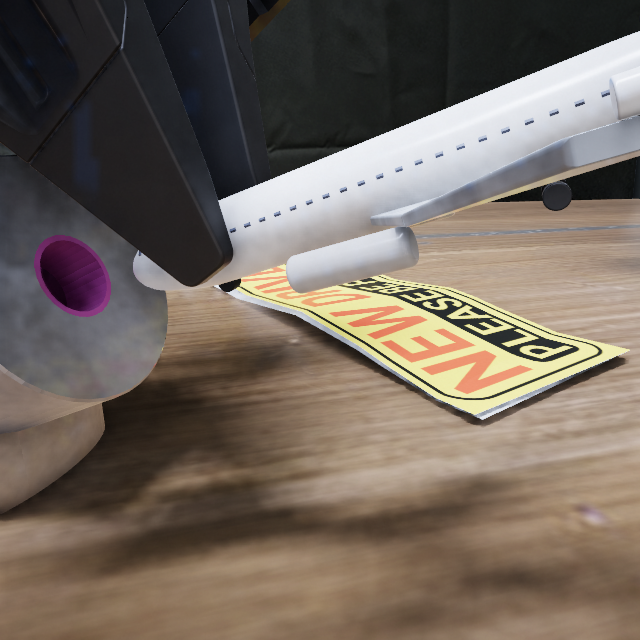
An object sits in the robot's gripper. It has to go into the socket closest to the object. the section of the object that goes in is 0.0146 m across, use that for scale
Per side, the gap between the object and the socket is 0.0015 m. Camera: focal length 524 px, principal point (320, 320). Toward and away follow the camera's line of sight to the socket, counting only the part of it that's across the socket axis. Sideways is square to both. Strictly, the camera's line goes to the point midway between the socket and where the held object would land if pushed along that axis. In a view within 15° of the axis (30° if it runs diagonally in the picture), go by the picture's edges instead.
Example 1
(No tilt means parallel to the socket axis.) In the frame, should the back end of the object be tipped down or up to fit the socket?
up
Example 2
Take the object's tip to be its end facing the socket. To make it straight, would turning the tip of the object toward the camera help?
Yes
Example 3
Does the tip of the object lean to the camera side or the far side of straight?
It leans to the far side, by 2.4°.
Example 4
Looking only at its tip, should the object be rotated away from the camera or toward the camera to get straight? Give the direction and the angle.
Toward the camera, 2.4°
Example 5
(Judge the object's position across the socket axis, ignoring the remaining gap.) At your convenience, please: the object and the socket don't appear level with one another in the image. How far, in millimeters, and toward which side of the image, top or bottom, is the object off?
Toward the bottom, 5.6 mm
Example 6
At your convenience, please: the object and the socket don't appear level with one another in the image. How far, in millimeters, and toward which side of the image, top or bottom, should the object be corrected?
Toward the top, 5.6 mm
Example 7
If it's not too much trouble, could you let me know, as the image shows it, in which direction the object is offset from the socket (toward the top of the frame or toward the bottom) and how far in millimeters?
Toward the bottom of the frame, 5.6 mm
